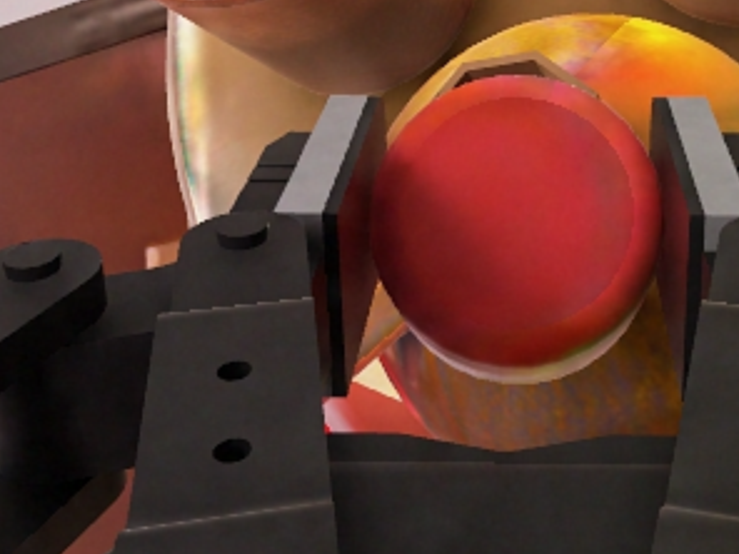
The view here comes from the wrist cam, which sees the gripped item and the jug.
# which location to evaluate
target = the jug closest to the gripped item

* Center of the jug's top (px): [507, 145]
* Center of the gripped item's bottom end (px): [518, 246]
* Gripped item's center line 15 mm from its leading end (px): [517, 221]
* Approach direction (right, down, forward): [0.24, 0.39, 0.89]
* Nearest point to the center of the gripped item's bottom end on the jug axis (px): [495, 130]
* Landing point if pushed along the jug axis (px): [529, 257]
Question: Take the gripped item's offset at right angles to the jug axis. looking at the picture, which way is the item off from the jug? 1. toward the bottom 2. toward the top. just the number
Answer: 1
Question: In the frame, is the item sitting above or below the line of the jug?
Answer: Below
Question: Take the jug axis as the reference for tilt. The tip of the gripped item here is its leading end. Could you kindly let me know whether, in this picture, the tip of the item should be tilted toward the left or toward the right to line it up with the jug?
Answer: The tip should be tilted toward the right.
